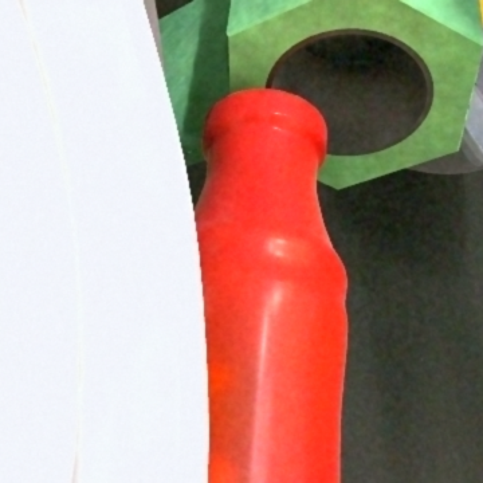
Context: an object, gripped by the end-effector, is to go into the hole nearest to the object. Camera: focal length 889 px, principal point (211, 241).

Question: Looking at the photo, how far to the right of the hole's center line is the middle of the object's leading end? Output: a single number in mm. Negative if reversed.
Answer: -14.1

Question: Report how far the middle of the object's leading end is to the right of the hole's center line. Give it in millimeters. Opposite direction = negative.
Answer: -14.1

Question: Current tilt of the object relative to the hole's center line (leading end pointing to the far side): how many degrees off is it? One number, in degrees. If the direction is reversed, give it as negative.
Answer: -8

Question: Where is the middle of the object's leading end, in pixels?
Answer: (265, 125)

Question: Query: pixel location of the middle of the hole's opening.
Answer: (348, 96)

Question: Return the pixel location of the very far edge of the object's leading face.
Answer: (265, 161)

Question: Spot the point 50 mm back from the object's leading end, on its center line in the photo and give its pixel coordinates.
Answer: (243, 398)

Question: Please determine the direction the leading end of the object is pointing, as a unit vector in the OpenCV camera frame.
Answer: [0.10, -0.85, 0.51]

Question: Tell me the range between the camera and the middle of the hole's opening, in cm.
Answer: 16.2 cm

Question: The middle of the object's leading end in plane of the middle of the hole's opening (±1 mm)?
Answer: No

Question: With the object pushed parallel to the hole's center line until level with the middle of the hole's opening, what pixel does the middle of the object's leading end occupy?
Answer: (268, 91)

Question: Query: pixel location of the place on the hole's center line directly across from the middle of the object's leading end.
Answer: (347, 131)
